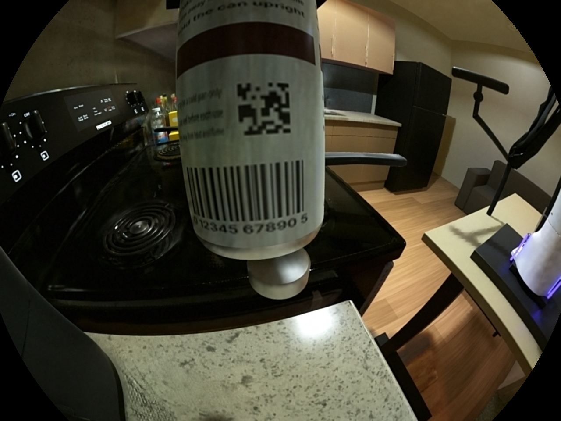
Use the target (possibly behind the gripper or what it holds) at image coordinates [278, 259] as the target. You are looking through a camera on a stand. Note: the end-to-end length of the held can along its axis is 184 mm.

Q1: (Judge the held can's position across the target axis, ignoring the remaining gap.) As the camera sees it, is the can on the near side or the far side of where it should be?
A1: the far side
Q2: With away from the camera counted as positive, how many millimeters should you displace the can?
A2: -11.5 mm
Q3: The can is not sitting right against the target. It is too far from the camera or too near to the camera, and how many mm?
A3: Too far from the camera, by 11.5 mm.
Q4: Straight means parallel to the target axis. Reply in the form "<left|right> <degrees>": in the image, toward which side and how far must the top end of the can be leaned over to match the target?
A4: right 3
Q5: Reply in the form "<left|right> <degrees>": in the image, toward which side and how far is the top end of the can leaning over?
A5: left 3
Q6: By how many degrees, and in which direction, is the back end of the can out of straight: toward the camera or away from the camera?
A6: 13°, away from the camera
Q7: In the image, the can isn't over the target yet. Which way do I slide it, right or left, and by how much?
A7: Right, 7.8 mm
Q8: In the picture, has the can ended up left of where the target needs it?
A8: Yes
